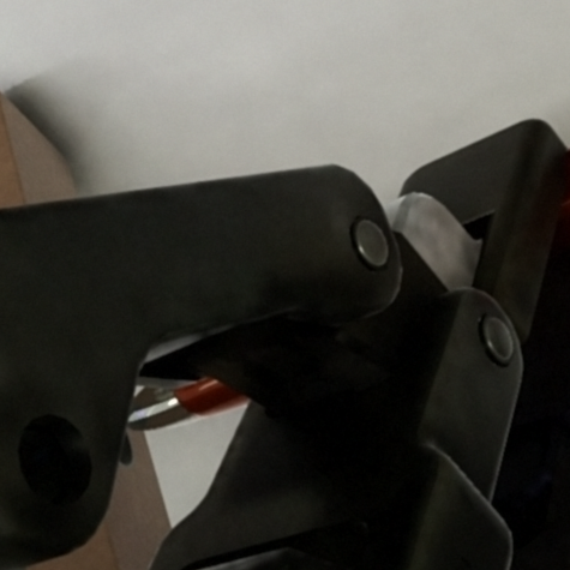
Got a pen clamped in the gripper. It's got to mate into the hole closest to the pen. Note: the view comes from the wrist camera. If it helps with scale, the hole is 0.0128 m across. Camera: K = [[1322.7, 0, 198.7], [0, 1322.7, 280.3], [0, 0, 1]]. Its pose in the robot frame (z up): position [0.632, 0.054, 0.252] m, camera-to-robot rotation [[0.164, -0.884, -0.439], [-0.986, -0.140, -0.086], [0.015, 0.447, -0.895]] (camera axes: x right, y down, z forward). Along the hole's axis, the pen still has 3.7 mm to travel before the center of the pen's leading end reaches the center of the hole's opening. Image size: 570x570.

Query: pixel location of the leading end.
(130, 419)
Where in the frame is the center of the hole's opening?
(112, 429)
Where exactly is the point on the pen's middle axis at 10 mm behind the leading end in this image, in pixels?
(171, 398)
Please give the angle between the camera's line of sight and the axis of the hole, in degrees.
71.5
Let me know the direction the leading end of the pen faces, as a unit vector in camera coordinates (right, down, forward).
[-0.68, 0.40, 0.61]
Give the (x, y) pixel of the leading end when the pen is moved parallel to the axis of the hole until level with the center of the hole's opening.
(111, 429)
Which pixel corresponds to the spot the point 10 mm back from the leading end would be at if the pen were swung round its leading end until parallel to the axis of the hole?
(183, 392)
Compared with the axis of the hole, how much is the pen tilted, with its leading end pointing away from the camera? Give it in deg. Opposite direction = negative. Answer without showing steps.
25.8
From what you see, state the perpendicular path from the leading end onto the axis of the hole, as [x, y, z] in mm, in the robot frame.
[-0.3, -0.2, -0.5]
